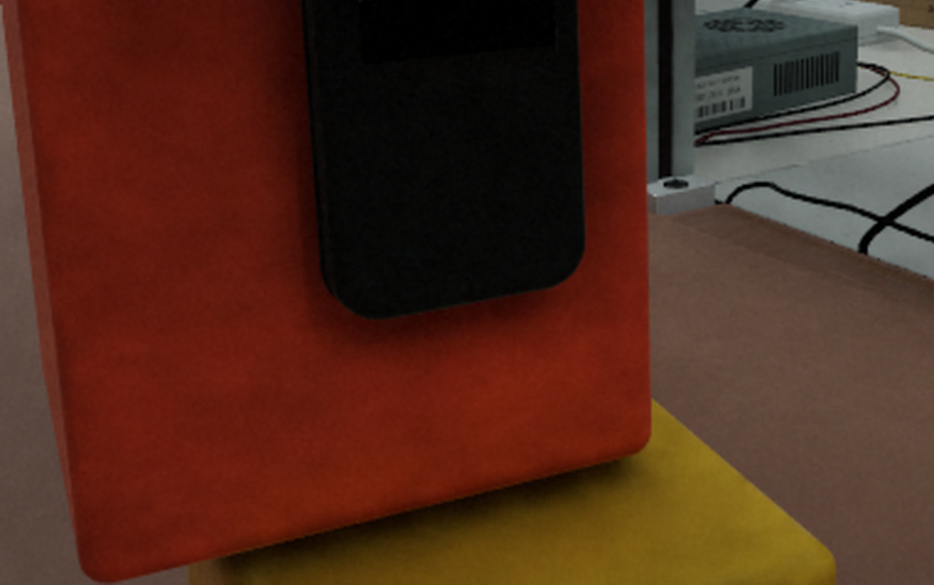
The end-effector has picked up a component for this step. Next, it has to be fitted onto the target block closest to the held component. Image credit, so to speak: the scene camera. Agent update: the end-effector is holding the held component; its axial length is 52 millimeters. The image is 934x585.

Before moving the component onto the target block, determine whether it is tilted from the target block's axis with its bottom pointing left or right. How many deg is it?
right, 1°
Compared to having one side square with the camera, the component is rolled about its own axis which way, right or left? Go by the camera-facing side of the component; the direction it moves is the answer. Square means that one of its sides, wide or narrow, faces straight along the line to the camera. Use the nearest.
right
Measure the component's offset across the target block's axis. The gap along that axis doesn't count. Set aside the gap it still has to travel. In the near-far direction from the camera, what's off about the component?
It's too far from the camera.
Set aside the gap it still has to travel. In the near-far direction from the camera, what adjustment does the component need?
Move it nearer the camera.
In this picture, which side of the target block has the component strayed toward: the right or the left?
It has strayed toward the left.
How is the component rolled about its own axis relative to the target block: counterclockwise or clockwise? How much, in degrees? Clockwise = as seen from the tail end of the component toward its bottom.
clockwise, 1°
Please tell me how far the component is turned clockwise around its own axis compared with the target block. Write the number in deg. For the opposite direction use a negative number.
1
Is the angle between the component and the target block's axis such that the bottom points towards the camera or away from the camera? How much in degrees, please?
0°
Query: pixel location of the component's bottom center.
[333, 416]
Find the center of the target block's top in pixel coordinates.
[489, 492]
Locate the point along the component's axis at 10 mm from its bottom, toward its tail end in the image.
[327, 325]
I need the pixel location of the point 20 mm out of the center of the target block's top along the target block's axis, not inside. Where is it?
[483, 294]
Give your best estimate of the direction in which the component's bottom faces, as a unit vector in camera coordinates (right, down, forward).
[0.00, 0.98, 0.21]
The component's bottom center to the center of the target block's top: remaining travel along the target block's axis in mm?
1.8 mm
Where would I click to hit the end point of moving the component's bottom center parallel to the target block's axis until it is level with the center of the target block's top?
[334, 432]
